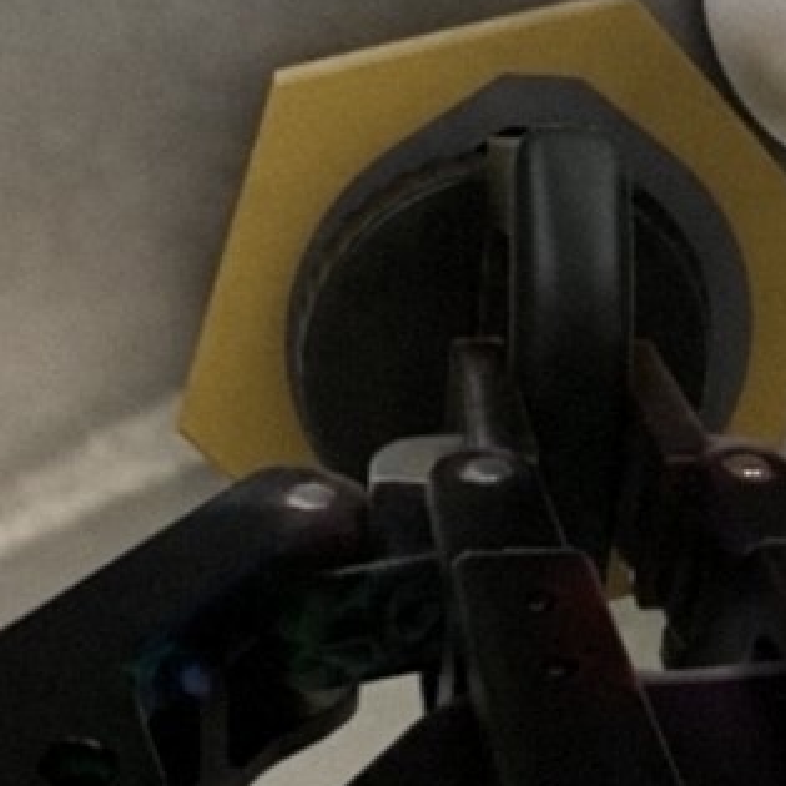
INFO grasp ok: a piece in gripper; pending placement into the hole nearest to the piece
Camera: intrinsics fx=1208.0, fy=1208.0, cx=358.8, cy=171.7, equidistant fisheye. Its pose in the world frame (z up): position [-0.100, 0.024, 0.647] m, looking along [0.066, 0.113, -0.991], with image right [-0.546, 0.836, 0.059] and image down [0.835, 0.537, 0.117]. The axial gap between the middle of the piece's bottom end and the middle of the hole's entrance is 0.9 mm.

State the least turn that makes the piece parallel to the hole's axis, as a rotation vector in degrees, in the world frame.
[0, -1, 0]

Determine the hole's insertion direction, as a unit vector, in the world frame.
[0.00, 0.00, -1.00]

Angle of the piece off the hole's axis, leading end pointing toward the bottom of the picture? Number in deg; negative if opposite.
-1

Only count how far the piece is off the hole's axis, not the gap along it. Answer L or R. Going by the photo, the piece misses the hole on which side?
L

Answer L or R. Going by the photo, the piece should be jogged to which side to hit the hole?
R

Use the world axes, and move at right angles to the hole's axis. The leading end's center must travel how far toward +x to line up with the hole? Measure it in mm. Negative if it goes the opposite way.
-2.9

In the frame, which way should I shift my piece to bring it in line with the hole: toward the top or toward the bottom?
bottom

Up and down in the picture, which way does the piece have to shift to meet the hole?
Down

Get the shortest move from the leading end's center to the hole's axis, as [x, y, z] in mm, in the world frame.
[-2.9, 6.2, 0.0]
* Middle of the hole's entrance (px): (526, 344)
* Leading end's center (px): (490, 341)
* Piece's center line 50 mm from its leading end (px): (545, 434)
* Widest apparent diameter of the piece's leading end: 383 px
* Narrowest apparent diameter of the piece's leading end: 363 px
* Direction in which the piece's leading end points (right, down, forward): [-0.05, -0.13, 0.99]
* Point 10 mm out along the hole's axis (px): (537, 359)
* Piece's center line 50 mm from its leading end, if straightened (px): (549, 431)
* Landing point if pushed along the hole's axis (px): (489, 339)
